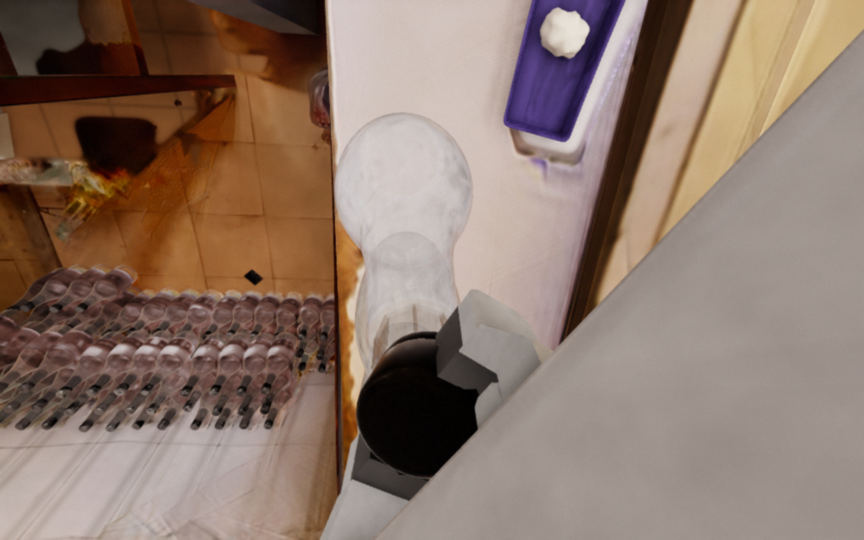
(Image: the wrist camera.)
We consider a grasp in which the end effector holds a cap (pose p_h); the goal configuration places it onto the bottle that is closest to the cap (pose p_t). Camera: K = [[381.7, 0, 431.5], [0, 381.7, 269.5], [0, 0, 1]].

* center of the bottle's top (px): [416, 367]
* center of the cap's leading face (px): [433, 382]
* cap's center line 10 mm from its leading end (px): [424, 406]
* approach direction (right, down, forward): [-0.08, -0.46, 0.89]
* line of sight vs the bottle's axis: 41.5°
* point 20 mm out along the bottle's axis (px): [420, 426]
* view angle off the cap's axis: 35.6°
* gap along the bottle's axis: 6.5 mm
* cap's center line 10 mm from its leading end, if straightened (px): [436, 412]
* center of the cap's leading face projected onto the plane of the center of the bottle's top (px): [431, 365]
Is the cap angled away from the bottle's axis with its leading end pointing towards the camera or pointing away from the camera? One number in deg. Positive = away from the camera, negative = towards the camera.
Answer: 10.9
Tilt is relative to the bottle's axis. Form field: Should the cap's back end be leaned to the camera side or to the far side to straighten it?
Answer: The back end should be leaned 10.9° to the far side.
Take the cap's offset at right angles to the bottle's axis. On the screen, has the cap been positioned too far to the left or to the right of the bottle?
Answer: It has been positioned too far to the right.
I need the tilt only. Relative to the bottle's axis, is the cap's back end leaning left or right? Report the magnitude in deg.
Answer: 15.9° left
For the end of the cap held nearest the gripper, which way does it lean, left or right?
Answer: left
